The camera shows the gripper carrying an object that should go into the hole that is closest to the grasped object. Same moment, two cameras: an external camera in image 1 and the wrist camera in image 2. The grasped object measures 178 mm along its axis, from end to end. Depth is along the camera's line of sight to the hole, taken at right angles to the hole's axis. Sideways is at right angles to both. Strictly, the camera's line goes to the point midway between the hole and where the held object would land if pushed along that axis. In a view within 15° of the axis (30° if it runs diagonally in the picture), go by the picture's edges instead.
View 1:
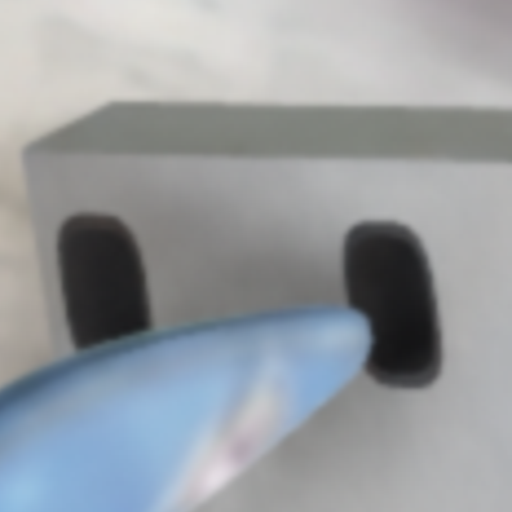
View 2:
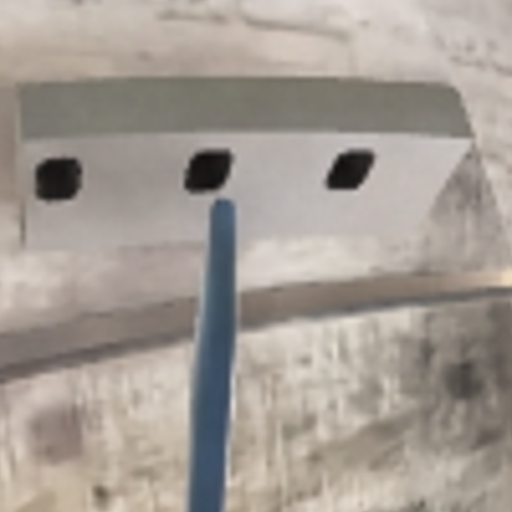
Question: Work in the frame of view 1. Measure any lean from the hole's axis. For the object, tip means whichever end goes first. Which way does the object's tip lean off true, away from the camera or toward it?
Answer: Toward
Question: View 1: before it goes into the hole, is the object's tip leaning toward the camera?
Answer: yes
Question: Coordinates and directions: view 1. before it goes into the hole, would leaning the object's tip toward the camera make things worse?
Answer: yes
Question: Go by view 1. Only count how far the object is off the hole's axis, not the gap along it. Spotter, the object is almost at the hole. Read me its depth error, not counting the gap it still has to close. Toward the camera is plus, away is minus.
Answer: +2 mm
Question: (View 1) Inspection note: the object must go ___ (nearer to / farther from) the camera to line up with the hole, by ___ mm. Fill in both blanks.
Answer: Farther from, 2 mm
